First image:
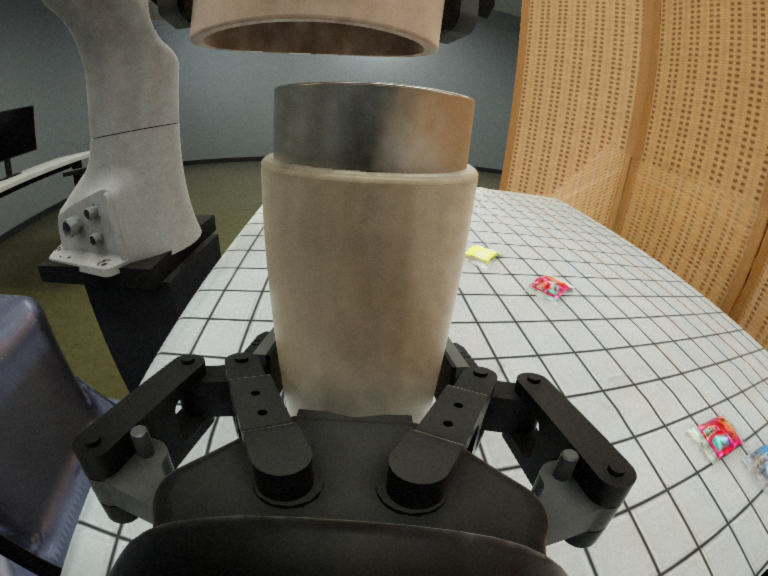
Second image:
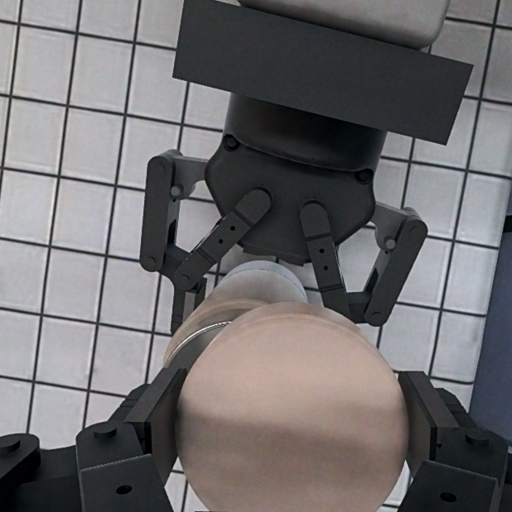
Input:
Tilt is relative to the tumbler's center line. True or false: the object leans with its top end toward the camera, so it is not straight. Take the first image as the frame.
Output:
True
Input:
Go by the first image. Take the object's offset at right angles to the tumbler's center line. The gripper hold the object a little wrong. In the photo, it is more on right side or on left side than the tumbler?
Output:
Left side
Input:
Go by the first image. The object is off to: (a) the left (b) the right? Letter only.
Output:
a
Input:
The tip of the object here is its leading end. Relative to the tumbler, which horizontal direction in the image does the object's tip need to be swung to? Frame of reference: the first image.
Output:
Right
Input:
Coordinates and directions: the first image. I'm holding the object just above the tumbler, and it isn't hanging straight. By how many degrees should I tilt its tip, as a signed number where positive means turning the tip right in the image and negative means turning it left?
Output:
2°
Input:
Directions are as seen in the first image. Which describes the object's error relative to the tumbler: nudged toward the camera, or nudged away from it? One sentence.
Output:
It's nudged toward the camera.
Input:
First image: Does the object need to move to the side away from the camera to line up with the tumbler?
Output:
Yes
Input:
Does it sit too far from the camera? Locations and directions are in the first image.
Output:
No.
